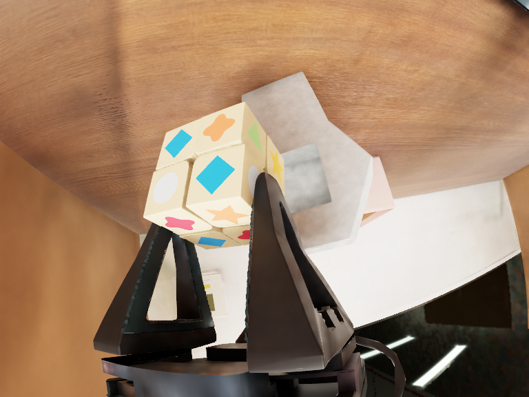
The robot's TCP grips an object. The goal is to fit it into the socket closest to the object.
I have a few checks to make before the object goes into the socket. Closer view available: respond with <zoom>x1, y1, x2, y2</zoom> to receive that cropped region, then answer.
<zoom>110, 110, 370, 370</zoom>
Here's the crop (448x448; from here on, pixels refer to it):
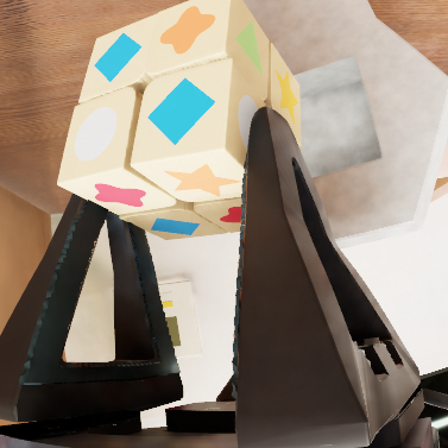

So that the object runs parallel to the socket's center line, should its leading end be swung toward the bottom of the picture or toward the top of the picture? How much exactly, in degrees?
up, 13°

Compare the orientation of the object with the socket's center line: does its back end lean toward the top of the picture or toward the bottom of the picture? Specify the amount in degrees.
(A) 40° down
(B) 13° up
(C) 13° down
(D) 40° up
B

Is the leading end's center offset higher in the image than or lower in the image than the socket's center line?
lower

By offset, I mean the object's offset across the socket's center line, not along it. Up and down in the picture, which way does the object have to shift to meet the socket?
Up

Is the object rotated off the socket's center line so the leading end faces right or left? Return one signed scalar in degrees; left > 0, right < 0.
-1

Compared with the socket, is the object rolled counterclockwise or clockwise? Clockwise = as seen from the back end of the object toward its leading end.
clockwise

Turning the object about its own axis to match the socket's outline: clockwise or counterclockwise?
counterclockwise

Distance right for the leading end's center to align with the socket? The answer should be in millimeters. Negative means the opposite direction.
10.0

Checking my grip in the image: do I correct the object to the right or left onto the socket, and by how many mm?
Right, 10.0 mm
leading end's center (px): x=232, y=162
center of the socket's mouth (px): x=316, y=120
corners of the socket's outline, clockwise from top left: x=257, y=87, x=355, y=55, x=383, y=158, x=275, y=187
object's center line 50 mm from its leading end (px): x=140, y=81
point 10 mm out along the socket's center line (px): x=309, y=114
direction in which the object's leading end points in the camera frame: [0.41, 0.43, 0.81]
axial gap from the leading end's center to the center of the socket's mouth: 65.3 mm
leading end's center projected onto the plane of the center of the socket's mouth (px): x=297, y=191
